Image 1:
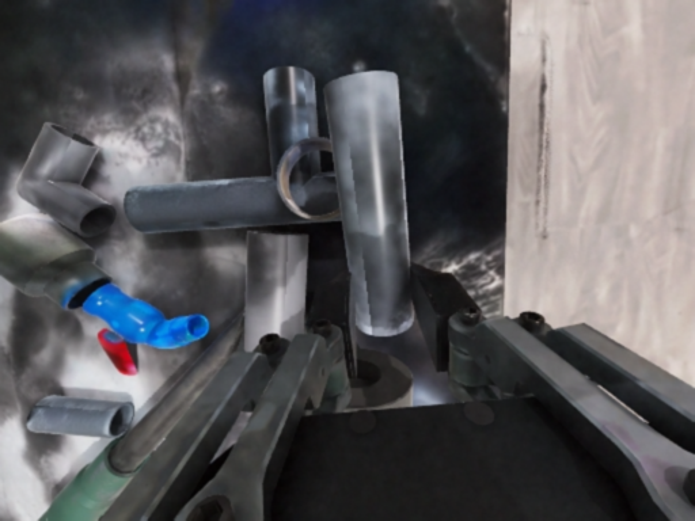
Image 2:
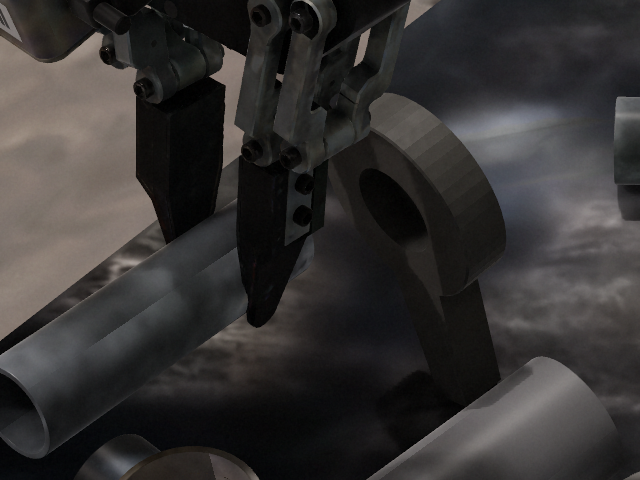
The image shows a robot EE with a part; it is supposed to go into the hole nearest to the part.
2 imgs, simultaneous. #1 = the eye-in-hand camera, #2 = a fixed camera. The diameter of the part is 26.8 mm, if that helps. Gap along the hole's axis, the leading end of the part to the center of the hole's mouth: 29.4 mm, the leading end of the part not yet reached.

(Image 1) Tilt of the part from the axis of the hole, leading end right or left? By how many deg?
7 degrees right

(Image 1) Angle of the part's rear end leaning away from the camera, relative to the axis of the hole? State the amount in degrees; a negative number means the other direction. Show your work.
If it were straight, the part would be seen about 71° from end-on
It's seen about 59° from end-on
Its rear end leans 71 - 59 = 12° toward the camera, so its leading end points away from the camera
Answer: -12

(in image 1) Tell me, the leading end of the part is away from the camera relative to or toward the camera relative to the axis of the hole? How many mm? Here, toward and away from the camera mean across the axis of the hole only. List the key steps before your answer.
Image 1: leading end at (384, 320), hole at (353, 372)
Image 2: leading end at (278, 229), hole at (393, 210)
Let g be the gap along the axis, d the offset away from image 1's camera, and s the offset to the right in image 1
s ≈ 14.5 mm
In image 1 it looks 23.1 mm out along the axis: 0.88 g + 0.47 d - 0.03 s = 23.1
In image 2 it looks -14.8 mm across the axis (down is positive): 0.56 d - 0.83 s = -14.8
Solving: g = 29.4 mm, d = -4.9 mm
Answer: 4.9 mm toward

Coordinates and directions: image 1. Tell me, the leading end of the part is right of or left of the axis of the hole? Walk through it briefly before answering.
Leading end at (384, 320), hole at (353, 372)
Gap along the axis ≈ 29.4 mm
Pushed straight in, it lands at (383, 379)
Its miss has a component of 29.4 px right
Scale that way ≈ 2.03 px/mm
Offset = 29.4 / 2.03 = 14.5 mm
Answer: Right
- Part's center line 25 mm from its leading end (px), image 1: (379, 270)
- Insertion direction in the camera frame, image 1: [-0.01, 0.99, 0.12]
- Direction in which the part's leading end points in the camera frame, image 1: [0.13, 0.94, 0.32]
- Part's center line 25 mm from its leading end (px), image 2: (215, 272)
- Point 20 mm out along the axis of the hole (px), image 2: (340, 250)
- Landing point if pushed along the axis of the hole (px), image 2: (356, 171)

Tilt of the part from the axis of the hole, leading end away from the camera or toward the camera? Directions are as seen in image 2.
Away

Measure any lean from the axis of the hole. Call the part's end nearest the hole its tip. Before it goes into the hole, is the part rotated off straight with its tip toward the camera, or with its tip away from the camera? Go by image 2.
It's rotated with its tip away from the camera.
